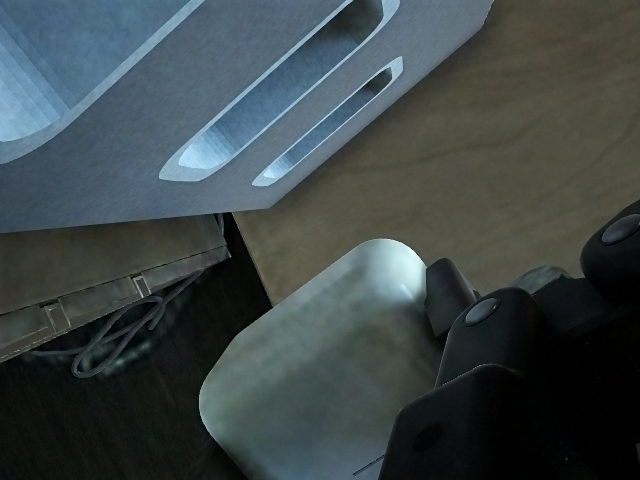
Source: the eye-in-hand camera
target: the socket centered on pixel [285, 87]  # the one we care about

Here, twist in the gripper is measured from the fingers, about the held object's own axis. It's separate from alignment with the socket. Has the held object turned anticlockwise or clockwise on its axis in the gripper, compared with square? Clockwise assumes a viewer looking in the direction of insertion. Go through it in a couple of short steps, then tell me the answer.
Across its leading end, its midline runs from [209, 362] to [371, 244]
Square in the fingers, that would run from [206, 367] to [372, 241]
So it's rolled about 7° anticlockwise
=> Anticlockwise
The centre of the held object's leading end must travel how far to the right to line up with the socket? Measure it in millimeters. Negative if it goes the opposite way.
25.3
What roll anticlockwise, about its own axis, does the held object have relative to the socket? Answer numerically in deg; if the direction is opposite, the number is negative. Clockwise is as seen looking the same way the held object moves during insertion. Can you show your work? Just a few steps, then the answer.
Across its leading end, its midline runs from [209, 362] to [371, 244]
Matched to the socket, that would run from [206, 367] to [372, 241]
So it's rolled about 8° anticlockwise
=> 8
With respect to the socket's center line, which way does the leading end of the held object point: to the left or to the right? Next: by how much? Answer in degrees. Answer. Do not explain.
Right, 1°
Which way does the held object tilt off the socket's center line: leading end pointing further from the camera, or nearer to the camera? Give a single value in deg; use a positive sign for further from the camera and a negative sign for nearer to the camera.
-8
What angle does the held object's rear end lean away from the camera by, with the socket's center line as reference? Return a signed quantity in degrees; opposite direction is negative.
8
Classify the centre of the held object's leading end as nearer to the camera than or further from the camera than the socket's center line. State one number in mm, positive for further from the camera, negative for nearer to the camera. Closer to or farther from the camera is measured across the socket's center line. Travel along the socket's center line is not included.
-4.5
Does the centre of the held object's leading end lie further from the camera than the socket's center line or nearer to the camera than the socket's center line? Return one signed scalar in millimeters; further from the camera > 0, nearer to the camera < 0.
-4.5
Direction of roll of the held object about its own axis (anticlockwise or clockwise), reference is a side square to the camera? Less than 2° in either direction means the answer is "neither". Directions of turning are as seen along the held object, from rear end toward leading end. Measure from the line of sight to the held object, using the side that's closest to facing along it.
Anticlockwise
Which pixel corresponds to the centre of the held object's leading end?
[287, 305]
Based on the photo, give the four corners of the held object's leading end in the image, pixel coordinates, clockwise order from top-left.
[227, 338], [376, 228], [365, 263], [188, 391]
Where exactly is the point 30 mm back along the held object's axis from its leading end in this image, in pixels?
[388, 430]
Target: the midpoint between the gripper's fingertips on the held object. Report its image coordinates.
[357, 381]
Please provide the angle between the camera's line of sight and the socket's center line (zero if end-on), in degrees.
77°
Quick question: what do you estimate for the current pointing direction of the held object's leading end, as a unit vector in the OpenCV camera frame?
[-0.62, -0.78, -0.10]
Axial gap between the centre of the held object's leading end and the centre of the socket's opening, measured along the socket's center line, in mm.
31.9 mm
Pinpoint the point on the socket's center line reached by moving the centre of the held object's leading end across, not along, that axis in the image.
[393, 218]
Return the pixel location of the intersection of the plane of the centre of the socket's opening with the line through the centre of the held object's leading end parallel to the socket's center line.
[176, 169]
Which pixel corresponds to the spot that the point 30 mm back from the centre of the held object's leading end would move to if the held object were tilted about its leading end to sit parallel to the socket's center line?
[393, 435]
